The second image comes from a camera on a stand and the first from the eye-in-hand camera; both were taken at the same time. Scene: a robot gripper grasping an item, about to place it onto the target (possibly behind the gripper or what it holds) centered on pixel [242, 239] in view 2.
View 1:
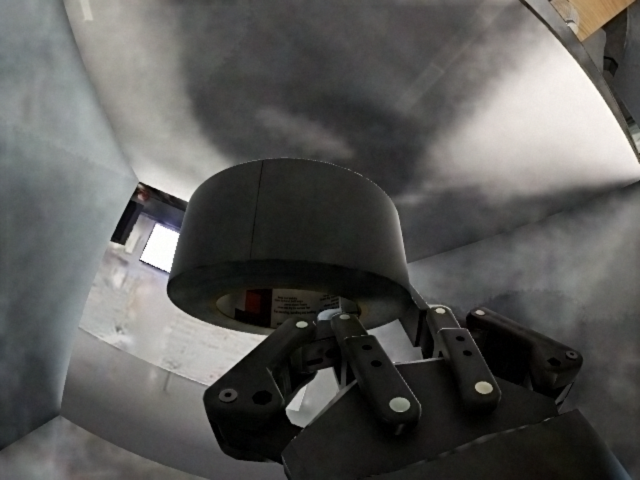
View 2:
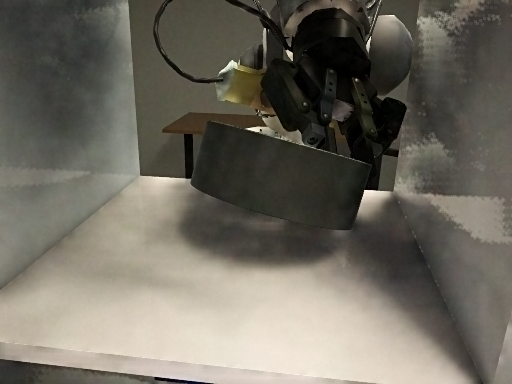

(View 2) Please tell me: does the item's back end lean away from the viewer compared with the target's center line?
Yes
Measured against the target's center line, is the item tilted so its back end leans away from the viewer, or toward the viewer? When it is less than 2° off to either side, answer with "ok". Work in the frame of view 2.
Away
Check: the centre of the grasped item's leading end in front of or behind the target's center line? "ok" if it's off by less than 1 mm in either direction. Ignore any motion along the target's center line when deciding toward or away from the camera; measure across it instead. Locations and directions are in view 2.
In front
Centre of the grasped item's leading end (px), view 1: [291, 235]
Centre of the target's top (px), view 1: [279, 164]
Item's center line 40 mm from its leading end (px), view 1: [288, 298]
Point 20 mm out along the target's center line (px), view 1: [267, 191]
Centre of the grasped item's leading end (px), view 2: [271, 203]
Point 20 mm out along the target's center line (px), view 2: [242, 217]
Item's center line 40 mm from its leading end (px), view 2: [285, 153]
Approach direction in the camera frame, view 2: [-0.02, 0.94, 0.34]
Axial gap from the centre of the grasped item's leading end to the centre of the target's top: 37 mm
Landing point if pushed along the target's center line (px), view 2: [269, 246]
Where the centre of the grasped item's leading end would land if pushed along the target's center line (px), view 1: [309, 185]
